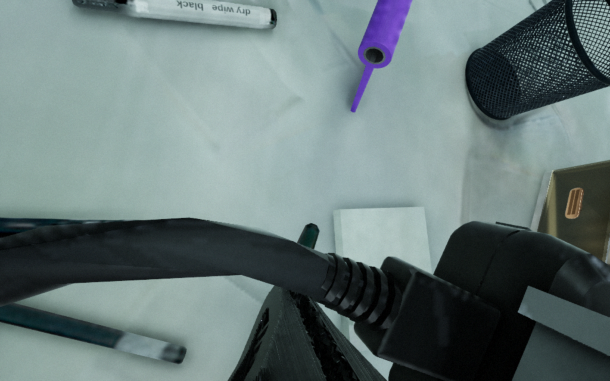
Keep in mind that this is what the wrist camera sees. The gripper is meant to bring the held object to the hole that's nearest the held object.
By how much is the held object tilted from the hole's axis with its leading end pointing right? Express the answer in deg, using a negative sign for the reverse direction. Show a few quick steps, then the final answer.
Leading end at x=313, y=224
10 mm back along its center line: x=306, y=242
If it were straight, that would be at x=307, y=242
The difference has a component of 0.2 px left
At about 1.93 px/mm, that's 0.2 / 1.93 = 0.1 mm
Its back end leans asin(0.1 / 10) = 1° that way, so its leading end points right
Answer: 1
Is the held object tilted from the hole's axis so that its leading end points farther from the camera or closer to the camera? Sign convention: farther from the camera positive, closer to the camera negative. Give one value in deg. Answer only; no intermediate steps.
1
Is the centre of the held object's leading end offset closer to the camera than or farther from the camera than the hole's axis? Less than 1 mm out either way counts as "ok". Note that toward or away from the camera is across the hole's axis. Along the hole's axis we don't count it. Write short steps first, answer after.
Leading end at x=313, y=224, hole at x=374, y=55
Gap along the axis ≈ 110.4 mm
Pushed straight in, it lands at x=374, y=63
Its miss has a component of 7.3 px farther from the camera
Scale that way ≈ 1.2 px/mm
Offset = 7.3 / 1.2 = 6.1 mm
Answer: farther
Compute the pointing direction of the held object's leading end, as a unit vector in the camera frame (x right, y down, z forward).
[0.36, -0.88, 0.30]
